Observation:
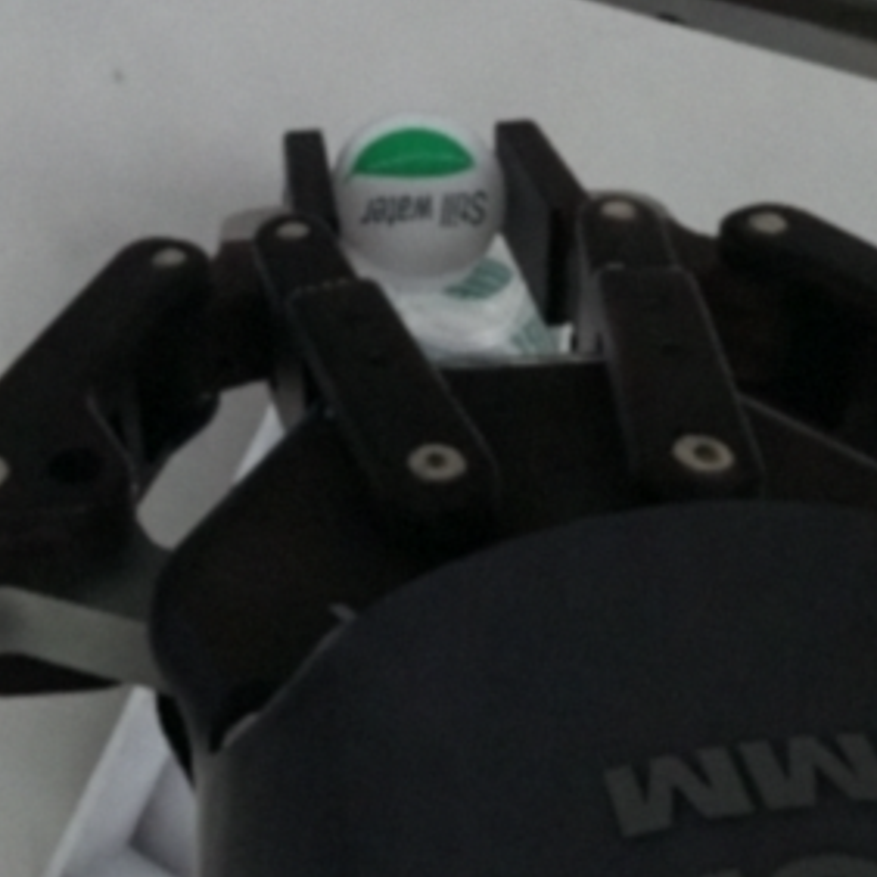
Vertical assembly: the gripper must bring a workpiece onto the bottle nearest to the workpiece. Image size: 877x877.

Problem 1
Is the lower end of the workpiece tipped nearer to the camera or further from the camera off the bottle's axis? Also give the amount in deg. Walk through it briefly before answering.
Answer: If it were straight, the workpiece would be seen about 21° from end-on
It's seen about 15° from end-on
Its top leans 21 - 15 = 6° nearer to the camera, so its lower end points further from the camera
So: further, 6 degrees

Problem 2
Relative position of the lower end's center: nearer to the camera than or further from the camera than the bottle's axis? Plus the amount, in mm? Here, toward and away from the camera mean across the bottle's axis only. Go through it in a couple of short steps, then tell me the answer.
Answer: Lower end at [408, 210], bottle at [465, 245]
Gap along the axis ≈ 4.9 mm
Pushed straight on, it lands at [408, 219]
Its miss has a component of 20.7 px further from the camera
Scale that way ≈ 4.87 px/mm
Offset = 20.7 / 4.87 = 4.3 mm
So: further, 4.3 mm

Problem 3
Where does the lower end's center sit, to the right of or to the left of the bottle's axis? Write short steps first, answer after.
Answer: Lower end at [408, 210], bottle at [465, 245]
Gap along the axis ≈ 4.9 mm
Pushed straight on, it lands at [408, 219]
Its miss has a component of 58.0 px to the left
Scale that way ≈ 5.26 px/mm
Offset = 58.0 / 5.26 = 11.0 mm
So: left

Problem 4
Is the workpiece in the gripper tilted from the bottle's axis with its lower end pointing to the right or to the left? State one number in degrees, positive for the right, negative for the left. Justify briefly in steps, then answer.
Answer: Lower end at [408, 210]
10 mm back along its center line: [414, 197]
If it were straight, that would be at [408, 191]
The difference has a component of 6.4 px to the right
At about 5.53 px/mm, that's 6.4 / 5.53 = 1.2 mm
Its top leans asin(1.2 / 10) = 7° that way, so its lower end points to the left
So: -7
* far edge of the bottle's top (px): [468, 183]
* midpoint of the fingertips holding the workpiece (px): [408, 175]
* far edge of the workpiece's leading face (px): [416, 130]
